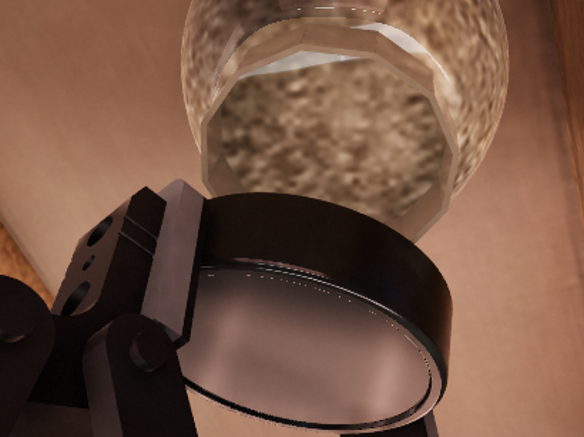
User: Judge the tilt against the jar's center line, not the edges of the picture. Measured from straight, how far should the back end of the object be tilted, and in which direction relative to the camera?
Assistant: 15.0°, toward the camera
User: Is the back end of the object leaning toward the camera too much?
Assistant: No
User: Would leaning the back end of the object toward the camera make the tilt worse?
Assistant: No
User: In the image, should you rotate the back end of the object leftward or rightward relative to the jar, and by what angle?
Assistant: Rightward, 3.0°
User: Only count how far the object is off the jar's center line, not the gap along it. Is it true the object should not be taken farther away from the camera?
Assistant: Yes
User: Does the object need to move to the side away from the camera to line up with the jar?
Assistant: No
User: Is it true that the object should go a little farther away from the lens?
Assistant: No
